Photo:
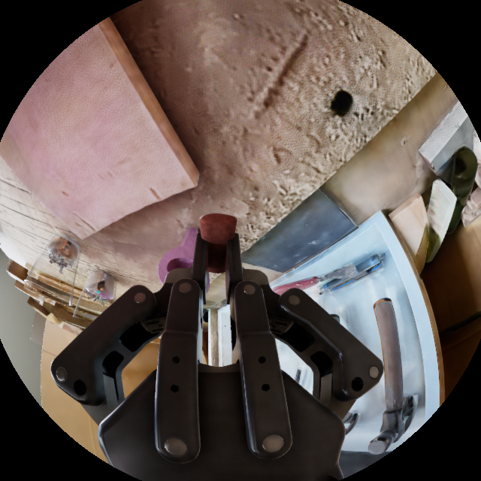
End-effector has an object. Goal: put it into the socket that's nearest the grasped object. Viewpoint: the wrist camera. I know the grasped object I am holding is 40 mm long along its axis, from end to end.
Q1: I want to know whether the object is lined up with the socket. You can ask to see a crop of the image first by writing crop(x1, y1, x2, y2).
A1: crop(110, 170, 290, 350)
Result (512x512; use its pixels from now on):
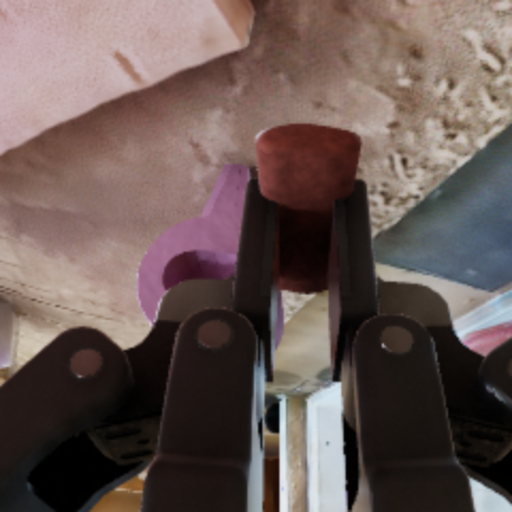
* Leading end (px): (303, 276)
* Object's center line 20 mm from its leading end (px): (305, 215)
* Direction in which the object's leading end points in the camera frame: [-0.12, 0.75, 0.65]
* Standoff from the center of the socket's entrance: 9.1 mm
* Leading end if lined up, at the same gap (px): (199, 258)
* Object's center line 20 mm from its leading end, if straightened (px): (302, 231)
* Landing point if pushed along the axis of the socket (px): (303, 293)
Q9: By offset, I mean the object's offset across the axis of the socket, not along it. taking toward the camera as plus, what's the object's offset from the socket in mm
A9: +10.4 mm
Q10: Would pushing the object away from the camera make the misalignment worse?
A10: No
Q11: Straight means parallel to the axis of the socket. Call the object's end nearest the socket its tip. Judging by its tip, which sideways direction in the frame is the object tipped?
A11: Left
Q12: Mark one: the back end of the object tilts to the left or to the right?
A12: right
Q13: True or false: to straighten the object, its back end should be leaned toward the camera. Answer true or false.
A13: true
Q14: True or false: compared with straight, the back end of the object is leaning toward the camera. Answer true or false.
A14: false
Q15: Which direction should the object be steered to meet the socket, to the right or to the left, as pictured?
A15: It should be steered to the left.
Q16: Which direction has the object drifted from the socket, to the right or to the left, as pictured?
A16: It has drifted to the right.
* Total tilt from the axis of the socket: 12°
